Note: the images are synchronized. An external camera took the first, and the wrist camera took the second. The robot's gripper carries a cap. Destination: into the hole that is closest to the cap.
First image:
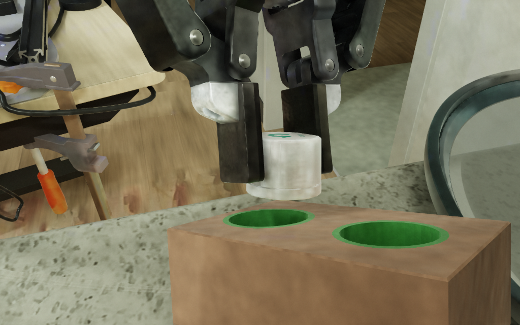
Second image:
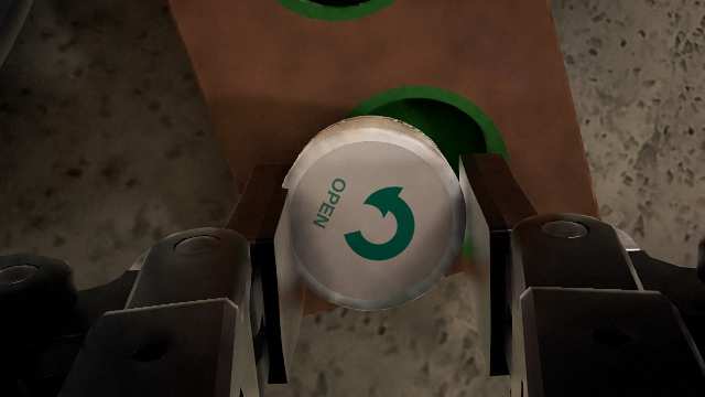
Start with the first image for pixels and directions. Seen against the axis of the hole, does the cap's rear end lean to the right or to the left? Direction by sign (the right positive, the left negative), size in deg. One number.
3.7
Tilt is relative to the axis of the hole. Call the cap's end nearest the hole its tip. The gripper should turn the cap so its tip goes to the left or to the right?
So the tip goes to the right.
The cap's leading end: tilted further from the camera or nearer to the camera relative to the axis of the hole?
further
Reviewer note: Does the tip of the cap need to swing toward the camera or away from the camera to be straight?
The tip needs to swing 5.4° toward the camera.
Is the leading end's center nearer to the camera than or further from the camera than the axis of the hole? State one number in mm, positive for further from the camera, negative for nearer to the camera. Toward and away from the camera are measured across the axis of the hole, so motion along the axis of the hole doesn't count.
5.9
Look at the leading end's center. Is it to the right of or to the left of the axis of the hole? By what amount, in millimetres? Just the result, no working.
right, 6.5 mm
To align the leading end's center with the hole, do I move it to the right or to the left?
left
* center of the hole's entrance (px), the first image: (268, 217)
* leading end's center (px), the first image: (283, 190)
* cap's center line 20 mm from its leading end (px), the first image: (284, 142)
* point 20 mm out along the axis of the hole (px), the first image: (266, 167)
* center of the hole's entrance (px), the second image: (415, 176)
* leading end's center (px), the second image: (371, 195)
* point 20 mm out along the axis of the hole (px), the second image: (421, 206)
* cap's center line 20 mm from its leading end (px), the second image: (369, 217)
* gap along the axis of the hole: 9.6 mm
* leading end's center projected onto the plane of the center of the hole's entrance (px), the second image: (371, 182)
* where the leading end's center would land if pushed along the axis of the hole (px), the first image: (284, 213)
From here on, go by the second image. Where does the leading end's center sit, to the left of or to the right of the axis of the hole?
left
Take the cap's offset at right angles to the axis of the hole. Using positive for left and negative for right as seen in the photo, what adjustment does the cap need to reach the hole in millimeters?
-8.8 mm
